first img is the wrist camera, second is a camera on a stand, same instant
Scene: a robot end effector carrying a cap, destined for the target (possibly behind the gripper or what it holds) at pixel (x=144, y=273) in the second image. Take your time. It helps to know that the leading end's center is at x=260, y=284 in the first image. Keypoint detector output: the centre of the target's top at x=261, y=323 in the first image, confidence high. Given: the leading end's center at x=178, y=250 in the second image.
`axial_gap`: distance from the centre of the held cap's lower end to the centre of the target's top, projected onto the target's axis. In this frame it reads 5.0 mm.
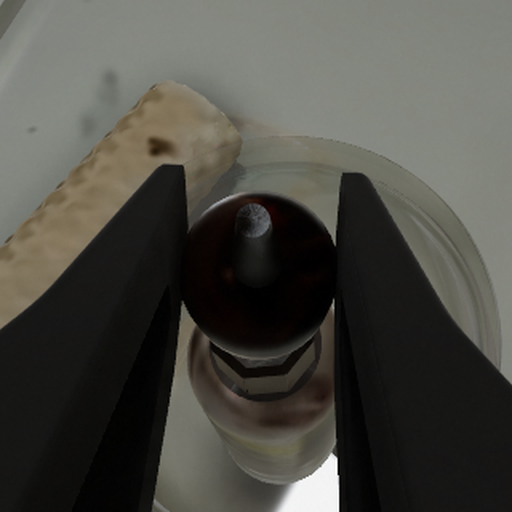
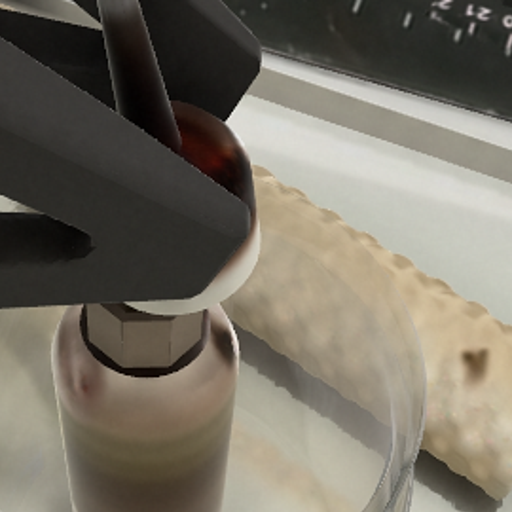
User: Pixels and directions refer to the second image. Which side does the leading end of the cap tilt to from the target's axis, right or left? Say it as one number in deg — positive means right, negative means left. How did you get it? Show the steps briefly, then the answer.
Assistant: Leading end at x=178, y=250
30 mm back along its center line: x=135, y=71
If it were straight, that would be at x=189, y=60
The difference has a component of 53.5 px left
At about 10.06 px/mm, that's 53.5 / 10.06 = 5.3 mm
Its tail end leans asin(5.3 / 30) = 10° that way, so its leading end points right
=> 10
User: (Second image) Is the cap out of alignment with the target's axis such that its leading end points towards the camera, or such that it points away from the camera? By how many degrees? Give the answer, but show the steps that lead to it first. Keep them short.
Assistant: If it were straight, the cap would be seen about 39° from end-on
It's seen about 37° from end-on
Its tail end leans 39 - 37 = 2° towards the camera, so its leading end points away from the camera
=> 2° away
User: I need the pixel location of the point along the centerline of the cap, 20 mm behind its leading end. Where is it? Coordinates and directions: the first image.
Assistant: x=257, y=260
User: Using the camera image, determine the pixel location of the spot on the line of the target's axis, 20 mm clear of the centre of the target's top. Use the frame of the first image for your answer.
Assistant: x=251, y=277
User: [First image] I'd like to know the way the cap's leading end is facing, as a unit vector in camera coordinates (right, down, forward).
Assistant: [0.00, 0.40, 0.92]
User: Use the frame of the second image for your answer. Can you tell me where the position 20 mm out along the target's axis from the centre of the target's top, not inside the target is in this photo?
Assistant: x=146, y=162
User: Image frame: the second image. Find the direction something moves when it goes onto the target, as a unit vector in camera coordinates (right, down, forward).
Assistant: [-0.07, 0.48, 0.87]
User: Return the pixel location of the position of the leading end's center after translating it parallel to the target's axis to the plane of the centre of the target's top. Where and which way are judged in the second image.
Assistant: x=177, y=275
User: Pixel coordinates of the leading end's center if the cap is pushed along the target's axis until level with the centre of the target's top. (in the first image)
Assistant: x=262, y=295
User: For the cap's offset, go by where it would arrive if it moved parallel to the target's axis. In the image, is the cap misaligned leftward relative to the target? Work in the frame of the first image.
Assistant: No
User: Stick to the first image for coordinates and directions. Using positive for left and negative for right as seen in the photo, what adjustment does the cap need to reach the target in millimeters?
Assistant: +0.9 mm
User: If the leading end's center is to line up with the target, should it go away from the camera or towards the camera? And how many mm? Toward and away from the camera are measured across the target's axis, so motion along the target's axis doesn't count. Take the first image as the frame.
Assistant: 3.9 mm towards
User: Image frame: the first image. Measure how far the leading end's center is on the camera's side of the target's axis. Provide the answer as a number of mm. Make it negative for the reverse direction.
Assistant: -3.9
